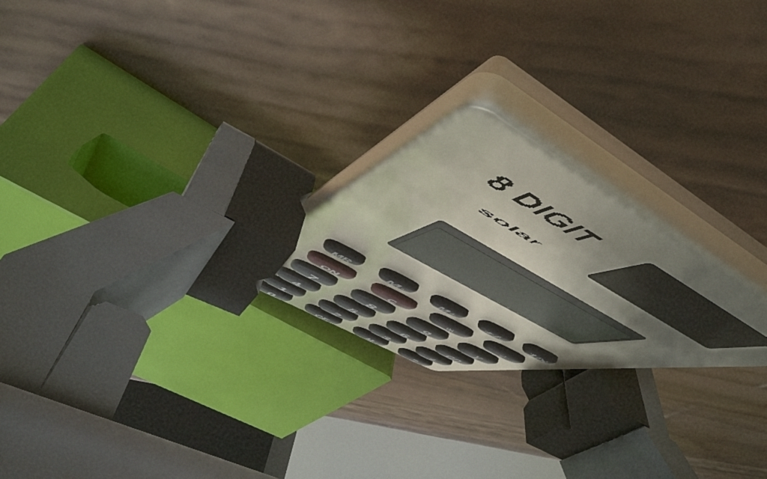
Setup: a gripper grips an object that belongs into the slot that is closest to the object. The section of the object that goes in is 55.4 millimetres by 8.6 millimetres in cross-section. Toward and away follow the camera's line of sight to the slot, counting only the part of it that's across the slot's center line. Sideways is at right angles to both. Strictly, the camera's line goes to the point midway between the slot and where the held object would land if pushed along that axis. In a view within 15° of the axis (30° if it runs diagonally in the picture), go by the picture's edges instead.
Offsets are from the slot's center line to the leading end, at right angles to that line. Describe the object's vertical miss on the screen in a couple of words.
Too far down
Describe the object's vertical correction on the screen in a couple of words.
Move it up
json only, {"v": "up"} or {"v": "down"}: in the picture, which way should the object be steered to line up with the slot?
{"v": "up"}
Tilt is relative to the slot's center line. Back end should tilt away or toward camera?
away
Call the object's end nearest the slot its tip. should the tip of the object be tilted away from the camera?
no
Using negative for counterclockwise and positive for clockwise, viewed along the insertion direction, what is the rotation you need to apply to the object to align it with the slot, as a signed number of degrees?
+2.1°
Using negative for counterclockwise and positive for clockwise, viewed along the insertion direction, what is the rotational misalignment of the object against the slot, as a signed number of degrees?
-2.1°
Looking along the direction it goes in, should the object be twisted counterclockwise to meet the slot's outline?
No.
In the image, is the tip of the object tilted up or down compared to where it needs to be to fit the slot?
up
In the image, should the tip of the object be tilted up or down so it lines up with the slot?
down
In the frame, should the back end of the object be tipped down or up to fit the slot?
up
